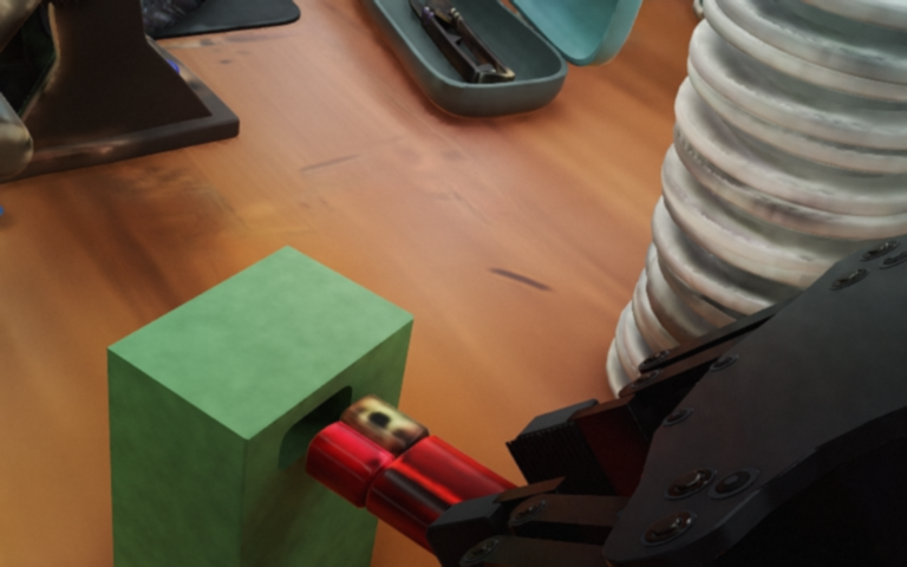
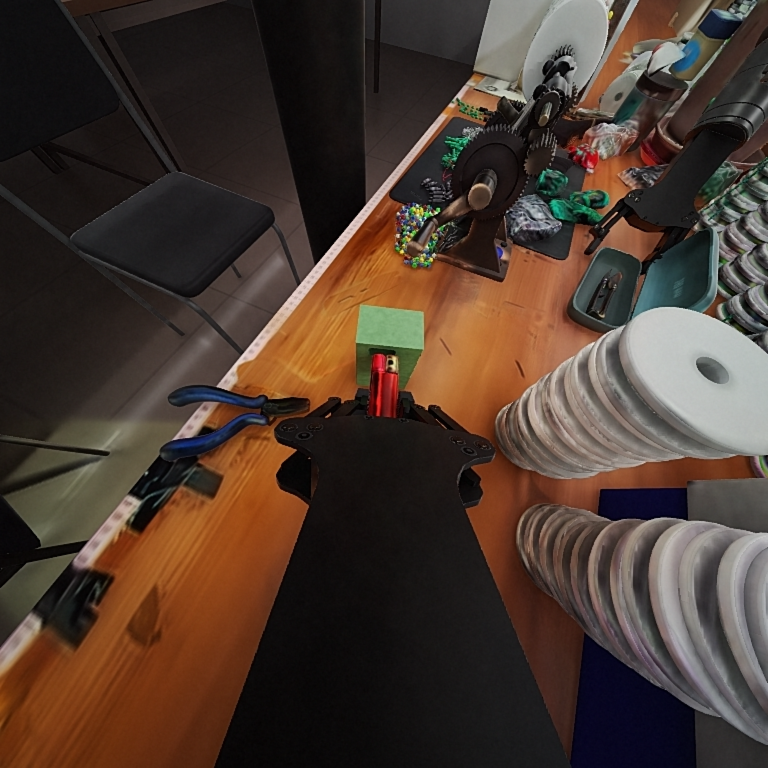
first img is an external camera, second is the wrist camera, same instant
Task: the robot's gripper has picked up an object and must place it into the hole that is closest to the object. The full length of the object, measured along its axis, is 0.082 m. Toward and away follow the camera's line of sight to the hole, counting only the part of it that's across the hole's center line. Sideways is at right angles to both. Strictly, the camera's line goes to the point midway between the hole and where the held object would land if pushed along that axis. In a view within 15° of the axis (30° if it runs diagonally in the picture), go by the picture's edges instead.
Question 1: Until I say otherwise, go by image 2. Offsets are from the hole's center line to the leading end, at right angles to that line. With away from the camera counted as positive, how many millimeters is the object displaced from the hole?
1.8 mm

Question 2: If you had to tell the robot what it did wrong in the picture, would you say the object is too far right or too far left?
I'd say it's too far right.

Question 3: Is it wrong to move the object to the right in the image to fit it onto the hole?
Yes

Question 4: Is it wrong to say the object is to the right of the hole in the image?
No
